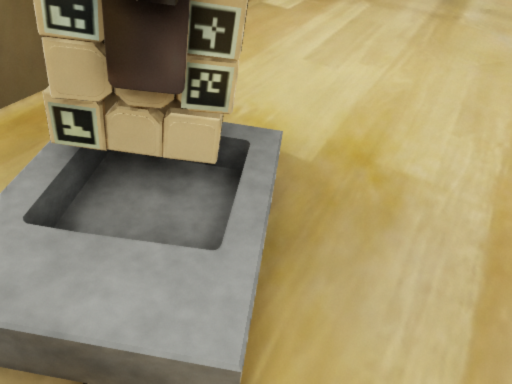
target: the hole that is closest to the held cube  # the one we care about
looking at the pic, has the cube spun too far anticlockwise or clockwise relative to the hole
anticlockwise
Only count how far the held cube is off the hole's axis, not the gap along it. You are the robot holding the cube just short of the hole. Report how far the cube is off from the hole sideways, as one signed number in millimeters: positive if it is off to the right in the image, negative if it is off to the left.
+1.8 mm
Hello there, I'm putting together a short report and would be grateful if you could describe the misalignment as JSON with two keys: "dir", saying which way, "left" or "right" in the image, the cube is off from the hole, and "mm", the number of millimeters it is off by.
{"dir": "right", "mm": 1.8}
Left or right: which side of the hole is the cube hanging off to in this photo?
right
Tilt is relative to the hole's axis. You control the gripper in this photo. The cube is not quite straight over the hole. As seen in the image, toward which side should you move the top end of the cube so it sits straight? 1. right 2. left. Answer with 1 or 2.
2
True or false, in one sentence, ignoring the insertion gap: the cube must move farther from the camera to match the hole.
False, it must not move farther from the camera.
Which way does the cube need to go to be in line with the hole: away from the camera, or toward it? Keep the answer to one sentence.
It needs to go toward the camera.
